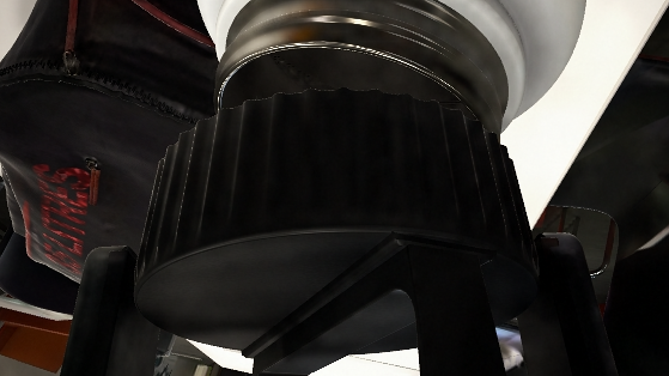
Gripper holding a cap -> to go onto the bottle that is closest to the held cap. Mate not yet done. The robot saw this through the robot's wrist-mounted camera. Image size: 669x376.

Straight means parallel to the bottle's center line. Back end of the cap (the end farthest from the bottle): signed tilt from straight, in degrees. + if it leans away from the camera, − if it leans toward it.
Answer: -3°

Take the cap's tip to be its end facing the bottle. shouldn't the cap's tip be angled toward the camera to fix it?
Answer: yes

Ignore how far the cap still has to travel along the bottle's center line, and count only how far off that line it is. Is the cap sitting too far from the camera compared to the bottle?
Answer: Yes

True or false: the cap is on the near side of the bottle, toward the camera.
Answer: False

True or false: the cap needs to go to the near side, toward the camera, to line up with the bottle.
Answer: True

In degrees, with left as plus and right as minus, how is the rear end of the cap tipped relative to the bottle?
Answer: -14°

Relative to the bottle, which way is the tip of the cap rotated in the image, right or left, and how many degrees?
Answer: Left, 14 degrees

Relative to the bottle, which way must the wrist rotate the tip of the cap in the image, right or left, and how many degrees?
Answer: Right, 14 degrees
